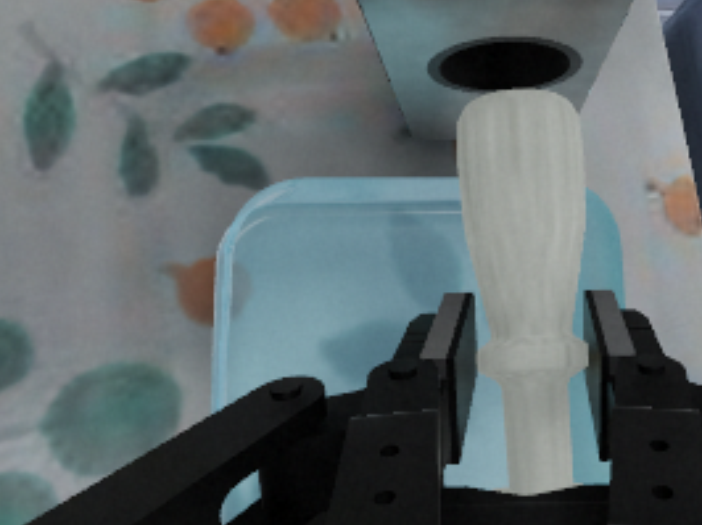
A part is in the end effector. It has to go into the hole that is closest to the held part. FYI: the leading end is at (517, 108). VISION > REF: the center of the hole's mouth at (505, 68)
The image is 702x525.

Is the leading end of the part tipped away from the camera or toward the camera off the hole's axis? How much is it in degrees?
4 degrees away
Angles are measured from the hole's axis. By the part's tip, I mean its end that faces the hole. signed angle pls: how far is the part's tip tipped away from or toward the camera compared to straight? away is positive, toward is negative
+4°
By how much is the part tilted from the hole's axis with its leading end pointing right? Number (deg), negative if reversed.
0
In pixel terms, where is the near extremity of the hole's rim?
(502, 41)
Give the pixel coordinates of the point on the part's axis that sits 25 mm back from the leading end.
(523, 205)
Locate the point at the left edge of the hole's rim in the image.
(439, 72)
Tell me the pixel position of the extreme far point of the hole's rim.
(506, 90)
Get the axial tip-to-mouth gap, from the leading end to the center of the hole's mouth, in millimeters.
10.7
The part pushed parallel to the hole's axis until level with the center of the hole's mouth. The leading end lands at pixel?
(514, 68)
